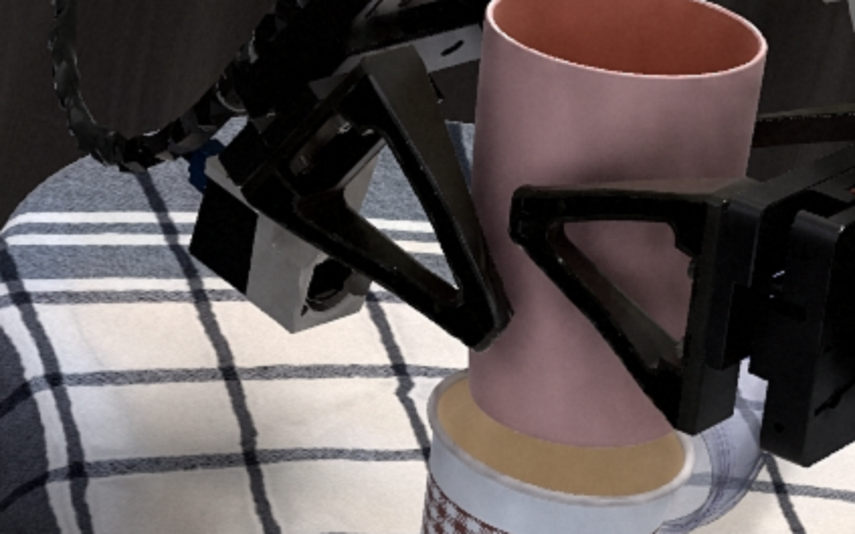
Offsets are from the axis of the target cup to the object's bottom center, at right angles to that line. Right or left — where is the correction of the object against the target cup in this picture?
Left
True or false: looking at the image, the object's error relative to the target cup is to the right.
True
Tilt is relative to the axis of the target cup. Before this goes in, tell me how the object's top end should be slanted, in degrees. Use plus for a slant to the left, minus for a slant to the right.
-6°
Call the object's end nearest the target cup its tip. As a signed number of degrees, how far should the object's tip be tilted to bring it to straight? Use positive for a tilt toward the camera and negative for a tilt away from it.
-3°
